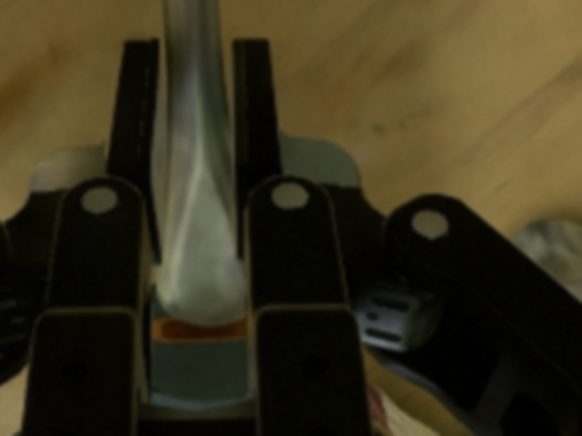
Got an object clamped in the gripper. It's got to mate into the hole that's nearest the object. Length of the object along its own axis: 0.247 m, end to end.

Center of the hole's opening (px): (211, 328)
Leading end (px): (212, 322)
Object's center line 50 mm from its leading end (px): (202, 179)
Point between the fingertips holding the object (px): (196, 83)
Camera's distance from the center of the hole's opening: 21.8 cm
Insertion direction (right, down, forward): [0.01, 0.87, 0.50]
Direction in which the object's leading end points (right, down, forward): [0.01, 0.75, 0.67]
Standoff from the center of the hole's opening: 12.2 mm
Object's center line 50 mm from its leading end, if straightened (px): (204, 151)
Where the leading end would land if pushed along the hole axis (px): (214, 356)
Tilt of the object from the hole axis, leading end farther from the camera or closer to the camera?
Farther
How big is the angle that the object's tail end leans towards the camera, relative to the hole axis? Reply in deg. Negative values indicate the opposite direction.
12
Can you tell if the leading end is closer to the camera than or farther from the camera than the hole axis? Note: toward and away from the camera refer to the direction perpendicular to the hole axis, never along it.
Closer
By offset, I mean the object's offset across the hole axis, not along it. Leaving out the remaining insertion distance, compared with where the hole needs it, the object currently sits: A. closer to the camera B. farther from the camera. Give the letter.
A
